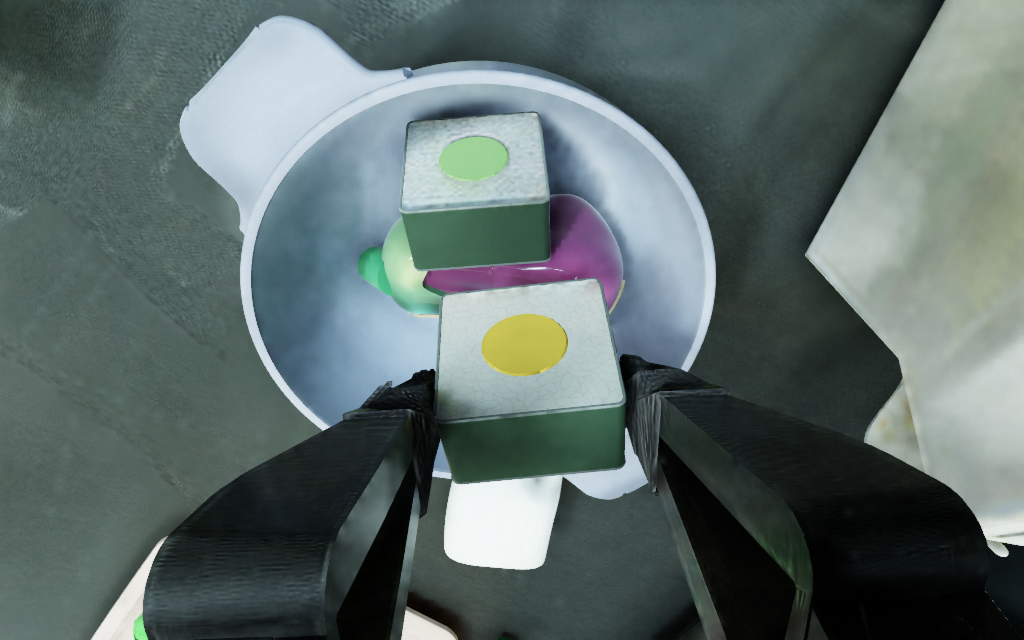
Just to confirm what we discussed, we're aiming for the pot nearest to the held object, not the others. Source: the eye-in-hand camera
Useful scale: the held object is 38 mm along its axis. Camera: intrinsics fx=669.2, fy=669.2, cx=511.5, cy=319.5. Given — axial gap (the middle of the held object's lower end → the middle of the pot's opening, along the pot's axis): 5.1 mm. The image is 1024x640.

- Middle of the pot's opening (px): (482, 313)
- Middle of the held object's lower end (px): (524, 318)
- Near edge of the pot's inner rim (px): (468, 83)
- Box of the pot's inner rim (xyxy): [252, 84, 704, 472]
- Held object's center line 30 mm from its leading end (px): (532, 416)
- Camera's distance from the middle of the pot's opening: 16.7 cm
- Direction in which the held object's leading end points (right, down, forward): [-0.04, -0.68, 0.73]
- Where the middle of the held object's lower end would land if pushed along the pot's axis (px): (523, 307)
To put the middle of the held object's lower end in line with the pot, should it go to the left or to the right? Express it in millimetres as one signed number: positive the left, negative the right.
10
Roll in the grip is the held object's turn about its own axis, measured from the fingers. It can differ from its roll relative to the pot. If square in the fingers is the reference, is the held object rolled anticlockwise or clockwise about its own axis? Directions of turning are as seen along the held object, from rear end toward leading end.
Anticlockwise
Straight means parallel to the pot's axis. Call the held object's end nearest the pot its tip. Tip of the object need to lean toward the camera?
No
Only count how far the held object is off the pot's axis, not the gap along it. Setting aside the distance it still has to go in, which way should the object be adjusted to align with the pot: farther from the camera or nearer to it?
Farther
